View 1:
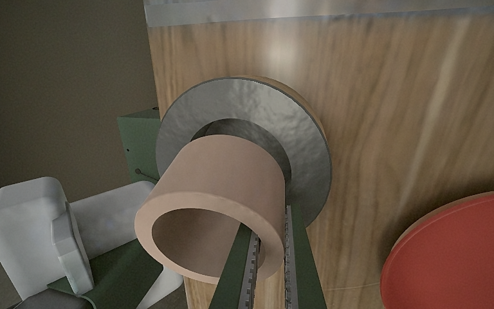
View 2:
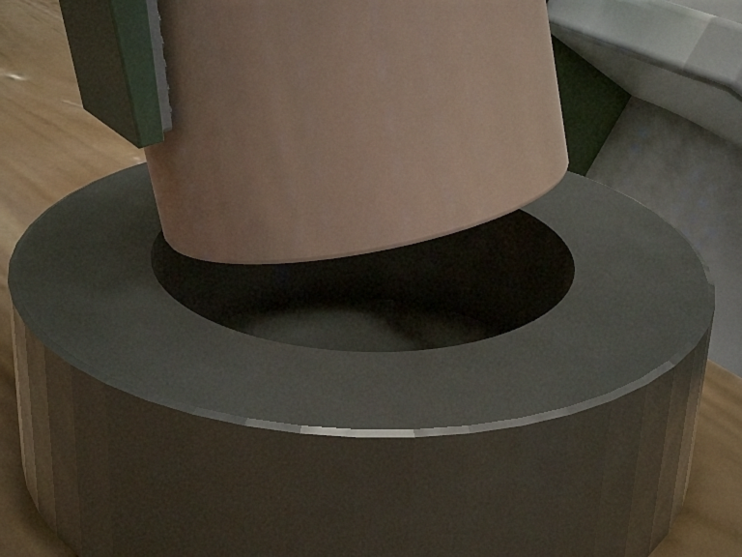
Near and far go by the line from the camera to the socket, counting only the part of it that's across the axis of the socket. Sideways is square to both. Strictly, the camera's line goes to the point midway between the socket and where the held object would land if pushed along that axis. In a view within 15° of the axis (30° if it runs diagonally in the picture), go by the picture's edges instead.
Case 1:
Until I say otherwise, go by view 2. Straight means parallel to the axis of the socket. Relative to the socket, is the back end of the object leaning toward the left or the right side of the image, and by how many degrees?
Toward the left side, 12 degrees
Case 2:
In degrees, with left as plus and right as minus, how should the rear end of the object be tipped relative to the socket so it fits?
-12°
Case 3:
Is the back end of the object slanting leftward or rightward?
It slants leftward.
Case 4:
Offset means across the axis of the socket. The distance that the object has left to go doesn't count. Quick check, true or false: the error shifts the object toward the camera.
False
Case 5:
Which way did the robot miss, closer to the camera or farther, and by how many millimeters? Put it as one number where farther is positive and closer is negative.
+3.7 mm
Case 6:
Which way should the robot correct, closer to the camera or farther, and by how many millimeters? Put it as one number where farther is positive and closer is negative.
-3.7 mm
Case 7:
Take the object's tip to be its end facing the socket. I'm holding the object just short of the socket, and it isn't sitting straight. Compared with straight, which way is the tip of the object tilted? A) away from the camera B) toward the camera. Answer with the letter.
B
